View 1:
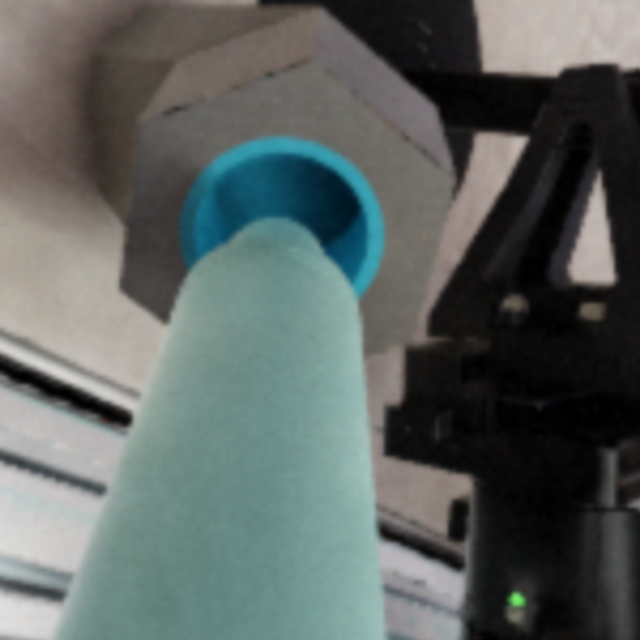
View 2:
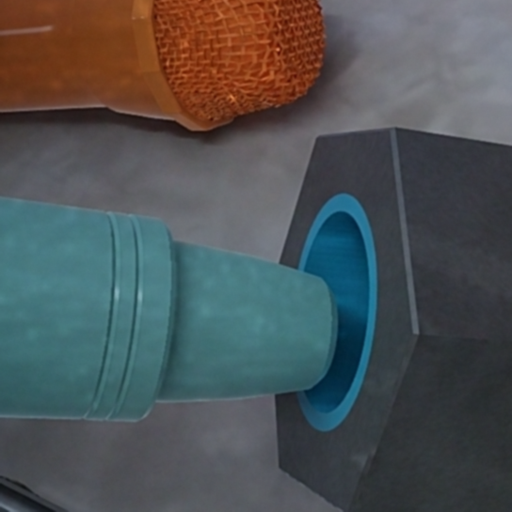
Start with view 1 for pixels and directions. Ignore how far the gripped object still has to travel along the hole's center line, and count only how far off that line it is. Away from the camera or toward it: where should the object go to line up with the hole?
Toward it
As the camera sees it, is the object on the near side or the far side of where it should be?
the far side
